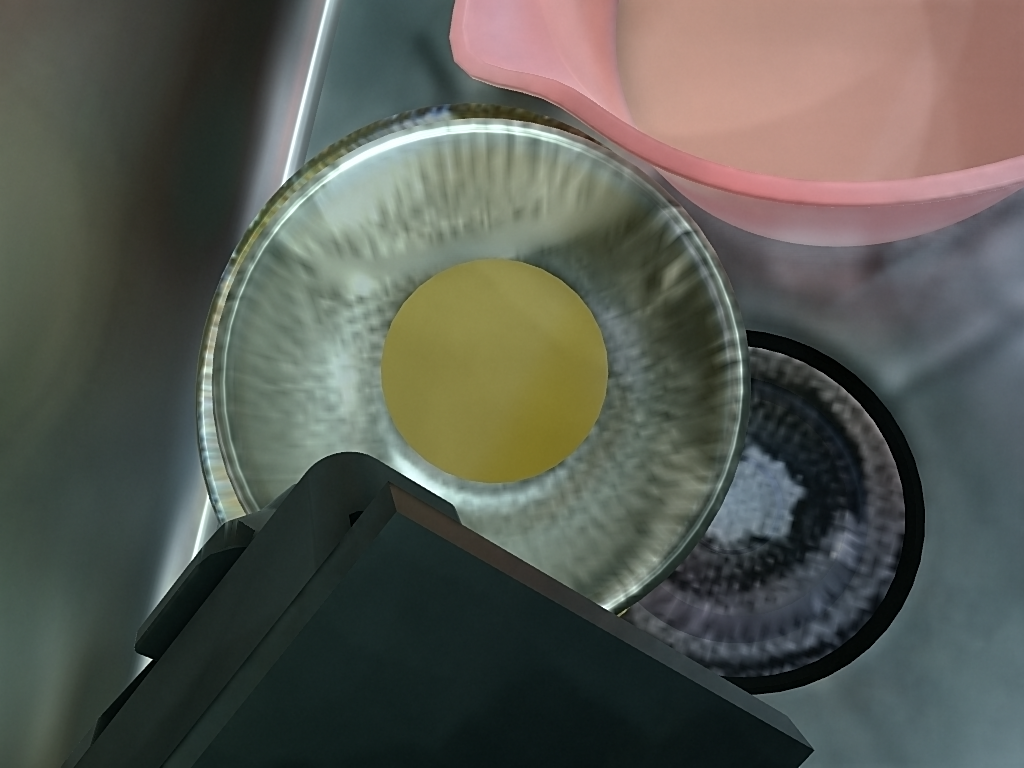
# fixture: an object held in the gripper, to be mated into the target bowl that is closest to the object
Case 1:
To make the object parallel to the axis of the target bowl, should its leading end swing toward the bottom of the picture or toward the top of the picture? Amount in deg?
up, 7°
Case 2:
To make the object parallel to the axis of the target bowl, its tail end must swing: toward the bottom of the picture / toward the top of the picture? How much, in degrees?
down, 7°
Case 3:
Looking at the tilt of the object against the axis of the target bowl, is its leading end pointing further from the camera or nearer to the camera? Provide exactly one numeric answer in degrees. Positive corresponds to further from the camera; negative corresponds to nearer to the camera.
21
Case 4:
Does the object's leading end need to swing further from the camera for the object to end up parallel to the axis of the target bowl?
no
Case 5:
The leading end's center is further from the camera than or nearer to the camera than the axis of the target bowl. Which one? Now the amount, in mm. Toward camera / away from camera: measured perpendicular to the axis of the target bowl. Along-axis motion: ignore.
nearer, 25.2 mm
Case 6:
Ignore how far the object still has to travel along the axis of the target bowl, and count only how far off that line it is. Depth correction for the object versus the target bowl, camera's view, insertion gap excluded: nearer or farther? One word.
farther
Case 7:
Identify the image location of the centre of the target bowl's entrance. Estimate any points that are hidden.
(425, 384)
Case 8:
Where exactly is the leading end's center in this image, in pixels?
(485, 399)
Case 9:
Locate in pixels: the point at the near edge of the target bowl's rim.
(704, 432)
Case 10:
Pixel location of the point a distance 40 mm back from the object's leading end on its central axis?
(484, 378)
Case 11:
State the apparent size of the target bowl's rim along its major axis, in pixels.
556 px
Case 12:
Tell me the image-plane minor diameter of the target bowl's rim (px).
498 px
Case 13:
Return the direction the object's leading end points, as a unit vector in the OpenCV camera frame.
[-0.03, 0.14, 0.99]
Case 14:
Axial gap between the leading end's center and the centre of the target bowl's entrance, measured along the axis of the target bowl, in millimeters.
12.6 mm
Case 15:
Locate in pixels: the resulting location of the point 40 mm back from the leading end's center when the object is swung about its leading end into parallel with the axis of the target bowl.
(418, 388)
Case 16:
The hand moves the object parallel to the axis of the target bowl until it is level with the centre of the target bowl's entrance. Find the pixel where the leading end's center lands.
(502, 402)
